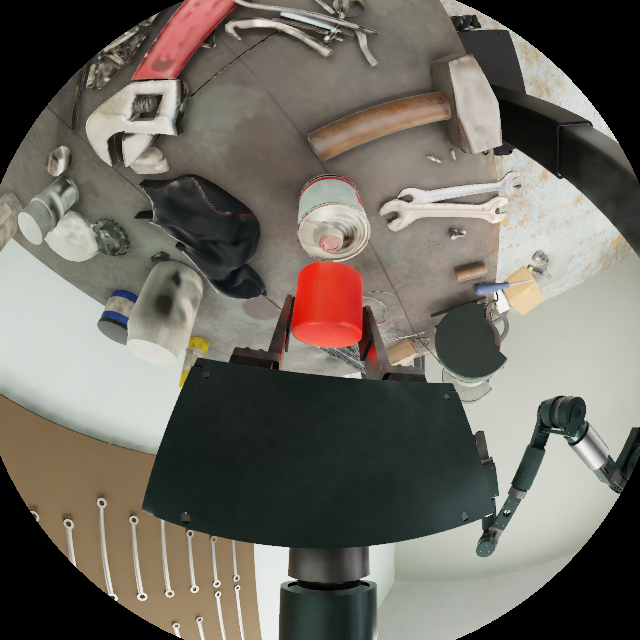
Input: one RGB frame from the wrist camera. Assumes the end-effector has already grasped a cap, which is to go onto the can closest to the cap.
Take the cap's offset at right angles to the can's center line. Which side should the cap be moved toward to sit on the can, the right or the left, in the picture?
right
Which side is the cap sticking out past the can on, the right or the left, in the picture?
left
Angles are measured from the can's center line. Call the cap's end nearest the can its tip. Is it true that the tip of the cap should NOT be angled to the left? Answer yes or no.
no
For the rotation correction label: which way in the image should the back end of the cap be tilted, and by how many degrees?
Right, 6°
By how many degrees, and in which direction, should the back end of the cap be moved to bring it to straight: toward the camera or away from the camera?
8°, toward the camera
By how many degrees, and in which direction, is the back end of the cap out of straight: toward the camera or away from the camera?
8°, away from the camera
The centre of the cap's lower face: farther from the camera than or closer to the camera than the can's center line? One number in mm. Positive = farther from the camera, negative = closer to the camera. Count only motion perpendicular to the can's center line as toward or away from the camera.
15
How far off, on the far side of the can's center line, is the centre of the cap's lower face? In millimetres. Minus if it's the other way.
15
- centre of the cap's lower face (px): (330, 281)
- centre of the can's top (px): (330, 243)
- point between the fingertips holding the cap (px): (327, 312)
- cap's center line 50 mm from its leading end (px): (326, 335)
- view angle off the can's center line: 38°
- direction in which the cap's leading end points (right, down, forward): [0.08, -0.90, 0.43]
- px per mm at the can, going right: 1.1
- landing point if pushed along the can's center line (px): (328, 255)
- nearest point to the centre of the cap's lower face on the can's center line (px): (333, 269)
